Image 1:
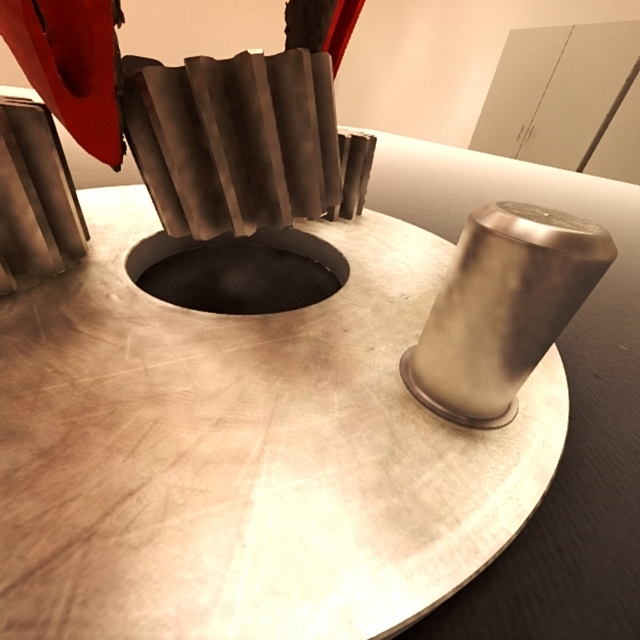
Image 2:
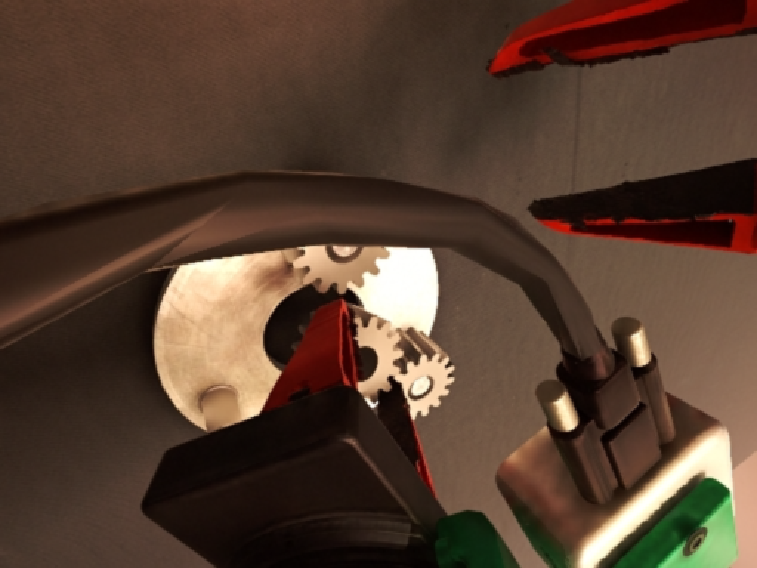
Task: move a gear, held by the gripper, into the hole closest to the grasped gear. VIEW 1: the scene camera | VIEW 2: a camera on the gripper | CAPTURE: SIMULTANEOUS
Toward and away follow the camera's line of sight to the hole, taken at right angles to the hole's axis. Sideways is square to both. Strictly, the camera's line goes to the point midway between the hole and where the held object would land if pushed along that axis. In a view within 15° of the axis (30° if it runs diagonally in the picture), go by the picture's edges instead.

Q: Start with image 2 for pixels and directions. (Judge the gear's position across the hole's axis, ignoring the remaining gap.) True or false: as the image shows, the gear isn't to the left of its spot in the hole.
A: True
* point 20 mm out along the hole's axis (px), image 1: [245, 164]
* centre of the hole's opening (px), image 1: [246, 255]
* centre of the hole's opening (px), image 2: [317, 331]
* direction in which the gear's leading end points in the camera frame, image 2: [-0.54, -0.19, 0.82]
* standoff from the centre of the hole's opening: 9.5 mm
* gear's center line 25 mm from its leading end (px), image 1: [225, 78]
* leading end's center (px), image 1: [256, 209]
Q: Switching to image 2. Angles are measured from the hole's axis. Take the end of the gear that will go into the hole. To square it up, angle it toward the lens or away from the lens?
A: Toward the lens
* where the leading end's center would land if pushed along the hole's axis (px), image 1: [255, 246]
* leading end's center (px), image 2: [334, 345]
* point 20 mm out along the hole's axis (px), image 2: [332, 354]
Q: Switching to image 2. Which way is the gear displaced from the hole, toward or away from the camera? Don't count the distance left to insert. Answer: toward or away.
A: away
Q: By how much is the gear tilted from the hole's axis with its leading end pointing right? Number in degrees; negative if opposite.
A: -11
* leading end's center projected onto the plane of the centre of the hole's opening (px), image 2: [326, 334]
